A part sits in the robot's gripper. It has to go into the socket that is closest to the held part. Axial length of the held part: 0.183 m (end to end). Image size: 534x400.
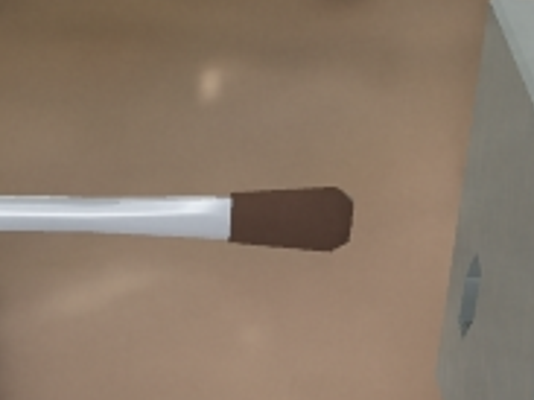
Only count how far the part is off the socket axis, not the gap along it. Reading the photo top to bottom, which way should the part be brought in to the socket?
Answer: Toward the bottom

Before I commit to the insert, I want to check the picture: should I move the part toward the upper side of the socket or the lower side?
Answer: Move it toward the lower side in the picture.

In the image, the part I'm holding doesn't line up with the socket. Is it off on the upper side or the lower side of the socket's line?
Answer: upper

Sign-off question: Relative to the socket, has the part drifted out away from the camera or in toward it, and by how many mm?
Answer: Out away from the camera, 6.6 mm
